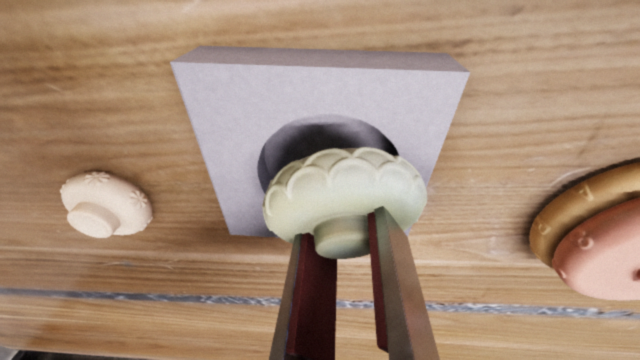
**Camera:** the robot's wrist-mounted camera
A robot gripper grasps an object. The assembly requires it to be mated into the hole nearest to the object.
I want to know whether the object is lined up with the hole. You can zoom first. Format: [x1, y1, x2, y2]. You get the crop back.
[160, 60, 460, 360]
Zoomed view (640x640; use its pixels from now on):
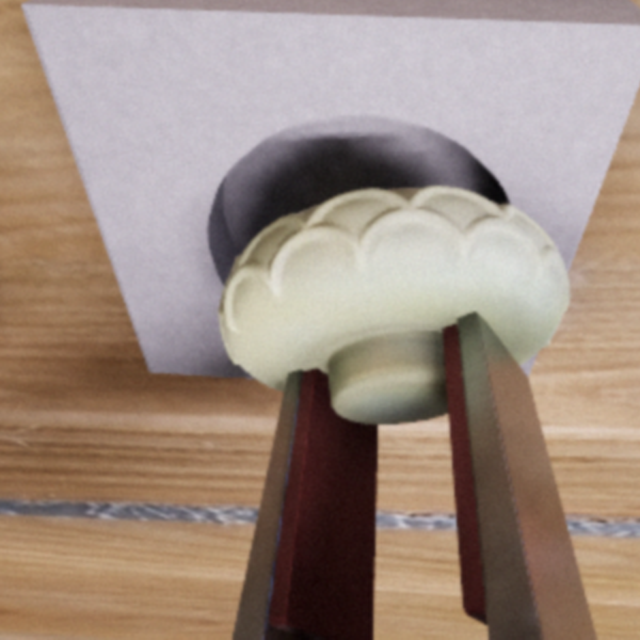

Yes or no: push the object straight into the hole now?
No. Tilt the object's tail end 8° left and 17° toward the camera, pivoting on its leading end. Move the object 6 mm left and 2 mm away from the camera. Then guide it straight in.

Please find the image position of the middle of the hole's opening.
(359, 257)

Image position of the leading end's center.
(386, 279)

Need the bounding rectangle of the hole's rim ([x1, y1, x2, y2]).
[208, 115, 517, 355]

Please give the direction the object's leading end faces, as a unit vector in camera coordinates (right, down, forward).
[-0.06, -0.83, 0.55]

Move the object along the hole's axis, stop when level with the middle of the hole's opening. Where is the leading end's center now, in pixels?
(386, 252)
